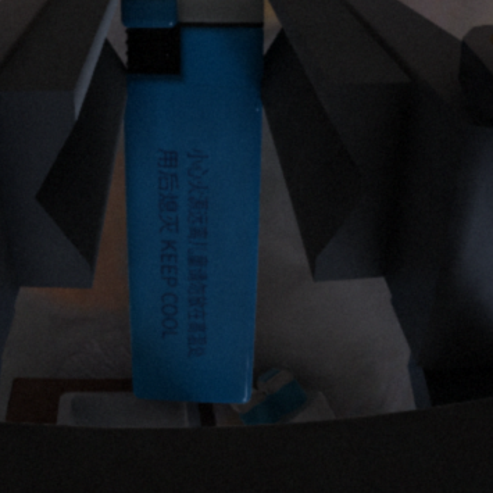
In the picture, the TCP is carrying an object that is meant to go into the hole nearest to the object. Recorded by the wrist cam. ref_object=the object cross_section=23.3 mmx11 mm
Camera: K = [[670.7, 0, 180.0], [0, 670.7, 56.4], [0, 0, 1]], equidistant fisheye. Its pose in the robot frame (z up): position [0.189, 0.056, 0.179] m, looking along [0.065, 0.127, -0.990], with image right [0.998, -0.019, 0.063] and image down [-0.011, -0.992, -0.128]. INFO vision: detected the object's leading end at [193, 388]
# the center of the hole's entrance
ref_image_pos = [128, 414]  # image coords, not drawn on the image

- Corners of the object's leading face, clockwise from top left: [139, 370], [250, 375], [250, 406], [132, 401]
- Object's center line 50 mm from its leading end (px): [193, 157]
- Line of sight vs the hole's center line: 46°
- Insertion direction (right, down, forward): [0.00, 0.97, 0.23]
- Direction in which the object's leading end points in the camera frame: [0.00, 0.99, 0.15]
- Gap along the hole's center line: 8.4 mm
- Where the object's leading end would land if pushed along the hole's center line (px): [192, 417]
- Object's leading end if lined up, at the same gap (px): [126, 385]
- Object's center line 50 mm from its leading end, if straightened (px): [196, 164]
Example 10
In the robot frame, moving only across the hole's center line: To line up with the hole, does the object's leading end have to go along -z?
Yes
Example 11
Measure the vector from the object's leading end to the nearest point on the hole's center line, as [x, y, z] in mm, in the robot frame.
[-13.4, 0.6, -1.5]
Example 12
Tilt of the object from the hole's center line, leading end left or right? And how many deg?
0°
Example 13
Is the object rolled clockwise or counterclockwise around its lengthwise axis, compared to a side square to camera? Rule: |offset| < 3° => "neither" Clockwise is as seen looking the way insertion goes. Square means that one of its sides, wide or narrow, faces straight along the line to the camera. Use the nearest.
Clockwise
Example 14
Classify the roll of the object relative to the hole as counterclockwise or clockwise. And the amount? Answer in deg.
Clockwise, 9°
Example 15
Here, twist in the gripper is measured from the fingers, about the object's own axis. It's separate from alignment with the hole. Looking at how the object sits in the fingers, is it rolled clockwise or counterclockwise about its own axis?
Clockwise
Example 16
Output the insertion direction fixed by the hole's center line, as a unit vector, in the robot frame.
[0.00, -0.94, -0.35]
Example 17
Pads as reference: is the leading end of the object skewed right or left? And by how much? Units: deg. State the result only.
Left, 1°
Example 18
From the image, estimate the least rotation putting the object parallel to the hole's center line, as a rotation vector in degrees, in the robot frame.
[4, 0, 0]
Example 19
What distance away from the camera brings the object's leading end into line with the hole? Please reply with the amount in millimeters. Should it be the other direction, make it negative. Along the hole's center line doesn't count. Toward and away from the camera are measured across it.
+1.2
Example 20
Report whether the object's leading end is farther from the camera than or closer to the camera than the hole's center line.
Closer
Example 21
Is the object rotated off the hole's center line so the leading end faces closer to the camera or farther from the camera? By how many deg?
Closer, 4°
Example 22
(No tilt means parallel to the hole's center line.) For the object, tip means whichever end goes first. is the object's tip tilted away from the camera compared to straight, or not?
no
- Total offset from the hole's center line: 13.5 mm
